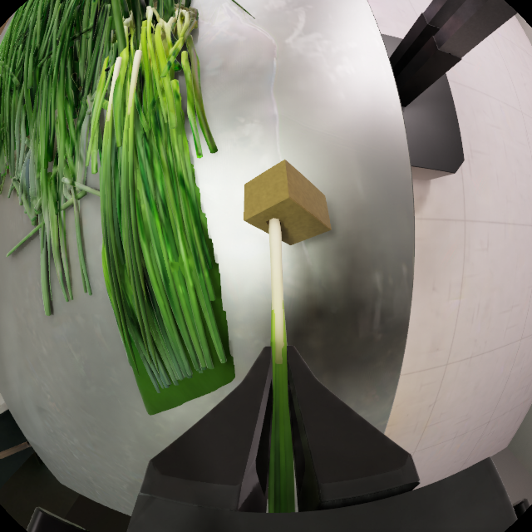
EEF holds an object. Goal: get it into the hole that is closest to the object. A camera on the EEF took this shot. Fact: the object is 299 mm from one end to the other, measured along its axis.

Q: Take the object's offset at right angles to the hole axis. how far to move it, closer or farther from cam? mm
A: farther, 5.5 mm
